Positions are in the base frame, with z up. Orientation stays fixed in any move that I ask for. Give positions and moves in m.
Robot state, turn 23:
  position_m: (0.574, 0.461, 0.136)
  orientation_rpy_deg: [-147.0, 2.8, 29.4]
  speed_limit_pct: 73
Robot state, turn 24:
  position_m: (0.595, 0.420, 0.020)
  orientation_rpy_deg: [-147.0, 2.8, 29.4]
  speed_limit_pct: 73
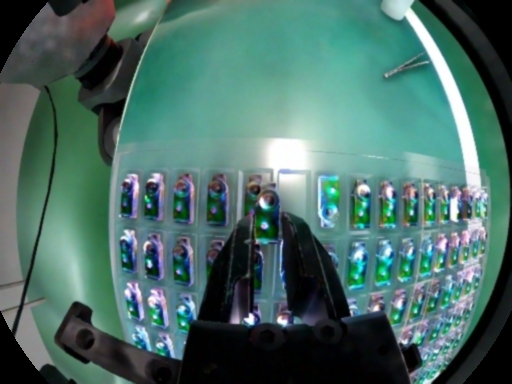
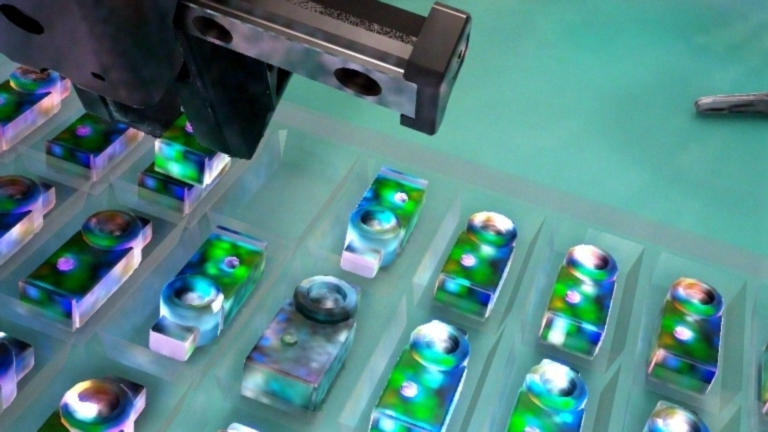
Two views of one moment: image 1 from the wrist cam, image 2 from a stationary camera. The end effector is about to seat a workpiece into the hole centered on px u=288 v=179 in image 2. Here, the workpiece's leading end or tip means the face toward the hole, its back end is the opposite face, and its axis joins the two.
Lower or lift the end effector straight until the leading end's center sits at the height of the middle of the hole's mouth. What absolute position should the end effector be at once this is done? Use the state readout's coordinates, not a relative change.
(0.595, 0.420, 0.011)

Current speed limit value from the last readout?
73%

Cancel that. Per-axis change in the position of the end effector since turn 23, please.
(0.021, -0.041, -0.116)
